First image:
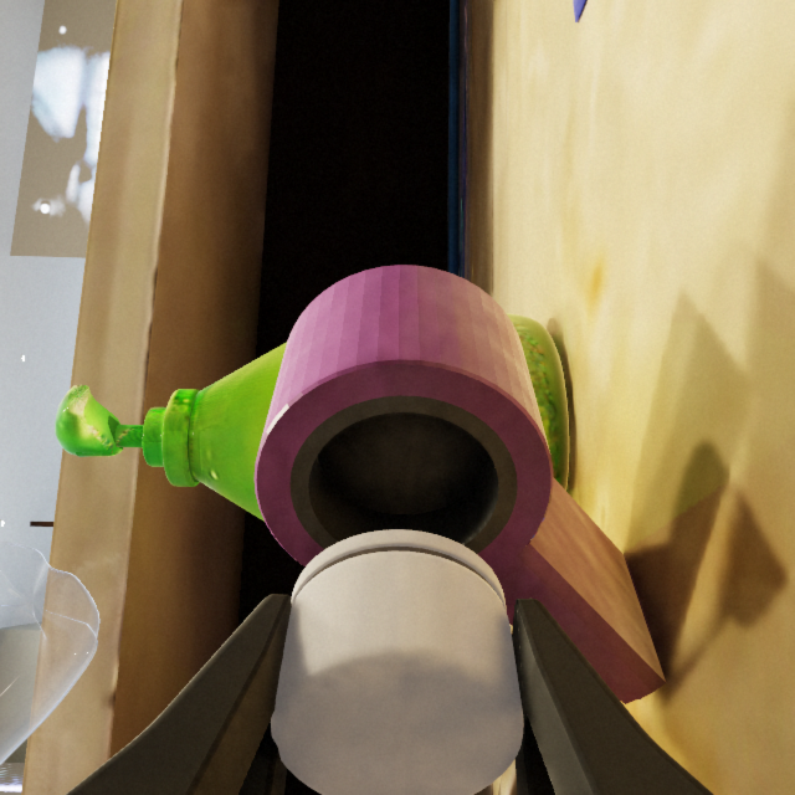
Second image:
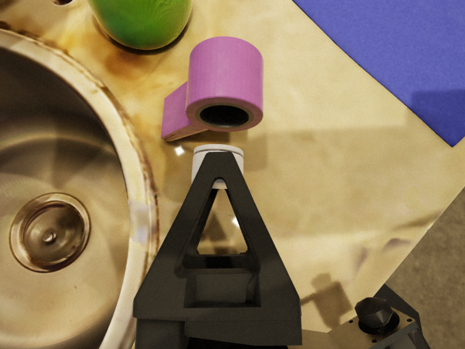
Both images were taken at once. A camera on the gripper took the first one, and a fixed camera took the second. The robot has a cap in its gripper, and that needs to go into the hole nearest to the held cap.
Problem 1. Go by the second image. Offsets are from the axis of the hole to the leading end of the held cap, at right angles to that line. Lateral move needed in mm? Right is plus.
2.7 mm
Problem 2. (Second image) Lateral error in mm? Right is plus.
-2.7 mm
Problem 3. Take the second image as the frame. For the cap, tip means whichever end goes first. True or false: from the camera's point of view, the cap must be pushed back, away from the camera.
True
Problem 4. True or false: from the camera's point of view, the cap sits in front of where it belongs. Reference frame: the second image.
True
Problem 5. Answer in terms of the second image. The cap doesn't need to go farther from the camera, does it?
Yes, it does.
